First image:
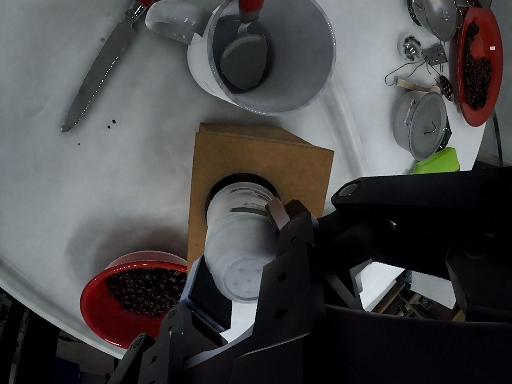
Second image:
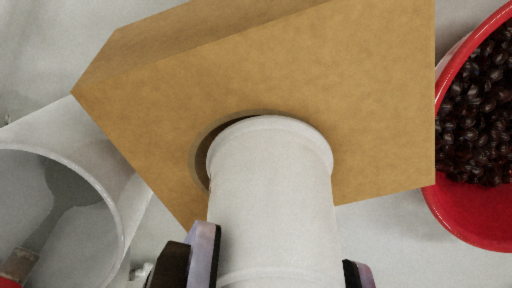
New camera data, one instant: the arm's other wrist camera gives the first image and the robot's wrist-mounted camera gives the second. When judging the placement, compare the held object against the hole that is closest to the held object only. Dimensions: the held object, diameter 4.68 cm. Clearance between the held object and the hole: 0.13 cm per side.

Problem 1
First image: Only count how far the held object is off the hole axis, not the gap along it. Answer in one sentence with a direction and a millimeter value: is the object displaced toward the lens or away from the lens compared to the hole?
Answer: It is displaced 4.1 mm away from the lens.
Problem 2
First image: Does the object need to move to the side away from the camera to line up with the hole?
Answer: No
